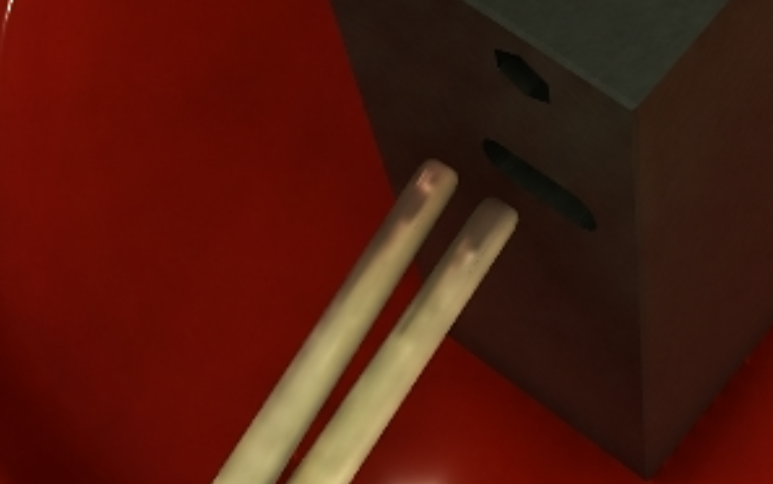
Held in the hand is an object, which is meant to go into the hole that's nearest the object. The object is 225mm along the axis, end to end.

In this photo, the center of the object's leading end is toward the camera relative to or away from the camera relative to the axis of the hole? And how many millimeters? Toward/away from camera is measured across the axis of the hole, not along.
away, 3 mm
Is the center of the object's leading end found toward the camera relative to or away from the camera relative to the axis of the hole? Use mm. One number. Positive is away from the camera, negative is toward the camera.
3
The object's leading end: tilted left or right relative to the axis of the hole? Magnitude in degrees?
left, 8°
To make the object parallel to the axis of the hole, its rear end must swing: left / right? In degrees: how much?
left, 8°
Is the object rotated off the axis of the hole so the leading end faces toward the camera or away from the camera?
toward
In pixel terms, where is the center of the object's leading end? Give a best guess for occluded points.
(475, 184)
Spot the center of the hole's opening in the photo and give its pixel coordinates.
(539, 185)
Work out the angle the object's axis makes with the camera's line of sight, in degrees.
89°
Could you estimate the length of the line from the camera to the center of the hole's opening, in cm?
15.5 cm
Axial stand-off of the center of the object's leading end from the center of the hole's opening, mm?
3 mm
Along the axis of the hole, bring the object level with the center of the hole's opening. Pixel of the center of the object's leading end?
(496, 160)
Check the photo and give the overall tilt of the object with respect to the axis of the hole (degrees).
18°
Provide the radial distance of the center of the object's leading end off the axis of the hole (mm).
5 mm
